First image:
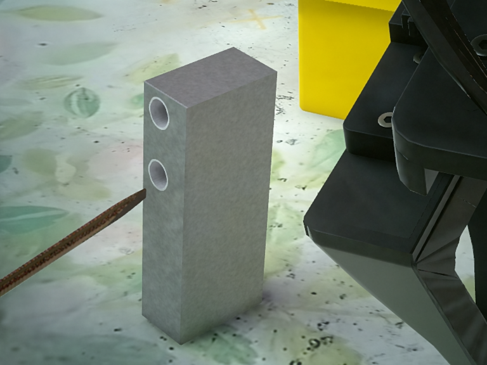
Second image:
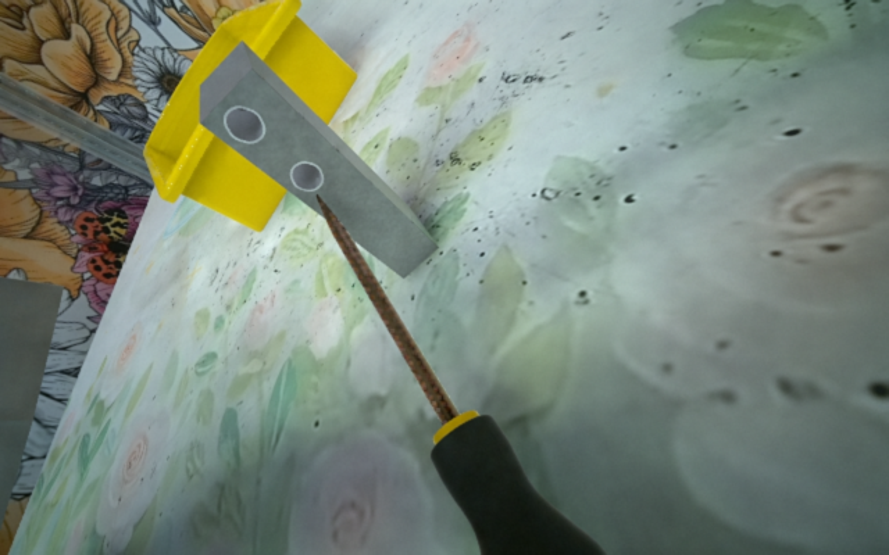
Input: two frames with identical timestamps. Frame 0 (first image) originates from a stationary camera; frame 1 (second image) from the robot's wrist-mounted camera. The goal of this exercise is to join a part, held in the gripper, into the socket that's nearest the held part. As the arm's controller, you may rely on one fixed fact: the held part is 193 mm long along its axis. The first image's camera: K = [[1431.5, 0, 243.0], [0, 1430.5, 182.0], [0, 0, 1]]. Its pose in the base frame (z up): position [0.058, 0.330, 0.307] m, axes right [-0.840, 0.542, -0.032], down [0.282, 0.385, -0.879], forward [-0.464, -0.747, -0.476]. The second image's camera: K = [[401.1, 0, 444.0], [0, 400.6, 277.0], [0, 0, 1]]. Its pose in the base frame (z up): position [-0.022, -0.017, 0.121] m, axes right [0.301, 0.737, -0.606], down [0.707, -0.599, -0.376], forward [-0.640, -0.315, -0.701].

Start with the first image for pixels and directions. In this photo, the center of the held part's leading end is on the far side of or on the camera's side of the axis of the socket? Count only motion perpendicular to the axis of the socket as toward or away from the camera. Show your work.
The first image: leading end at [145, 192], socket at [158, 174]
The second image: leading end at [319, 199], socket at [307, 176]
Let g be the gap along the axis, d the offset away from the first image's camera, and s the offset downward in the first image
s ≈ 4.2 mm
In the first image it looks 6.9 mm out along the axis: 0.85 g + 0.53 d = 6.9
In the second image it looks 9.0 mm out along the axis: 0.44 g + 0.83 d + 0.35 s = 9.0
Solving: g = 3.7 mm, d = 7.1 mm
Answer: far side
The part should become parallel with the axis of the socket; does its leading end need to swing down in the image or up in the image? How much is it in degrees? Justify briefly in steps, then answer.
Leading end at [145, 192]
50 mm back along its center line: [36, 264]
If it were straight, that would be at [33, 242]
The difference has a component of 22.1 px down in the image
At about 2.85 px/mm, that's 22.1 / 2.85 = 7.8 mm
Its back end leans asin(7.8 / 50) = 9° that way, so its leading end points up in the image
Answer: down, 9 deg
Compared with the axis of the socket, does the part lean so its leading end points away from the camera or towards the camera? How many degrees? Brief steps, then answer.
If it were straight, the part would be seen about 58° from end-on
It's seen about 67° from end-on
Its back end leans 67 - 58 = 9° away from the camera, so its leading end points towards the camera
Answer: towards, 9 deg
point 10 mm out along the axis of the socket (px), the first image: [136, 184]
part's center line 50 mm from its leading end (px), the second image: [375, 292]
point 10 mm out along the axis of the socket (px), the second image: [312, 189]
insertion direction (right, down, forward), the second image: [-0.42, -0.60, 0.68]
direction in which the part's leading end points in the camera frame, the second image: [-0.51, -0.69, 0.51]
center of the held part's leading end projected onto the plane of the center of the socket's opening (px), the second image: [317, 194]
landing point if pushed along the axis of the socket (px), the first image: [153, 189]
